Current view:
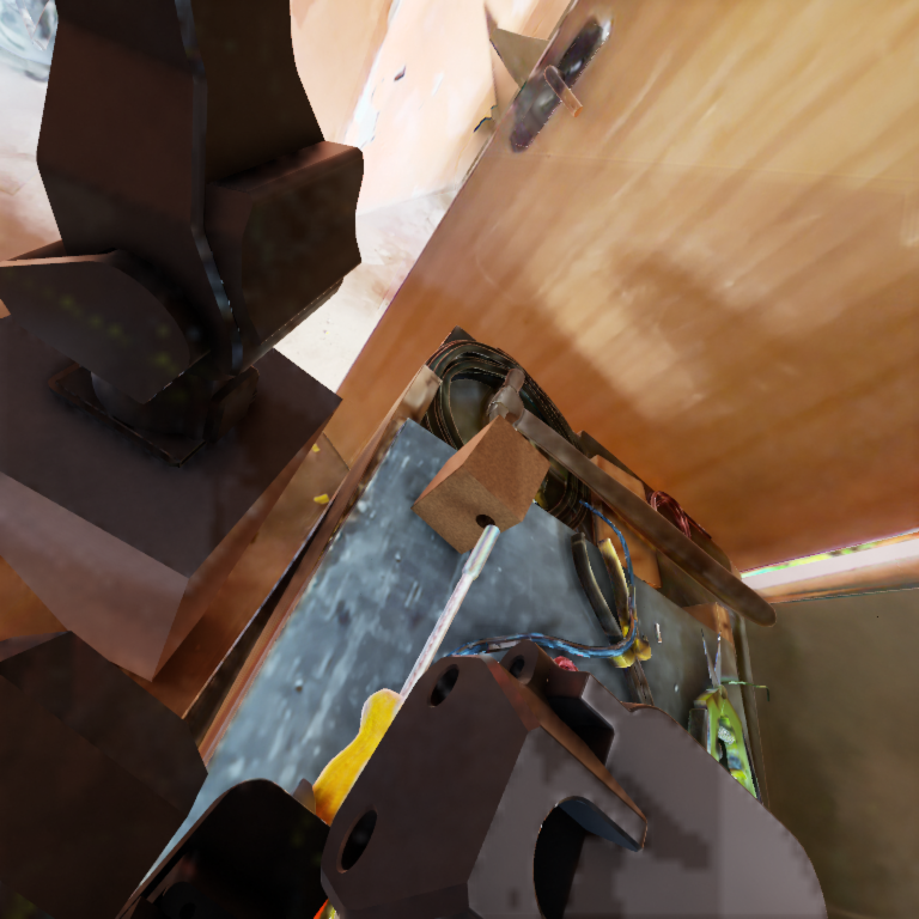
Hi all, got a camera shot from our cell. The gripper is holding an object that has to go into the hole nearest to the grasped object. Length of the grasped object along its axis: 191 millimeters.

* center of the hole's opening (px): (485, 521)
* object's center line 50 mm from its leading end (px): (452, 602)
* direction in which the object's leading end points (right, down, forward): [0.44, -0.58, 0.68]
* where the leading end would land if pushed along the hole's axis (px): (497, 521)
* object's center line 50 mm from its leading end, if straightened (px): (452, 601)
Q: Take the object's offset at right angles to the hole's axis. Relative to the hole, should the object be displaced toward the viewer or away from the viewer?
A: Away from the viewer
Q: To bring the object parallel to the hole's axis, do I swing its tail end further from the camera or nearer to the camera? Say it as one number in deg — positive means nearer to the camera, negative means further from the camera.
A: 0.3
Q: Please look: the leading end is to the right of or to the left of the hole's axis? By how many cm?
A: right, 0.60 cm
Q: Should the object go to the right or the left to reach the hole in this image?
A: The left
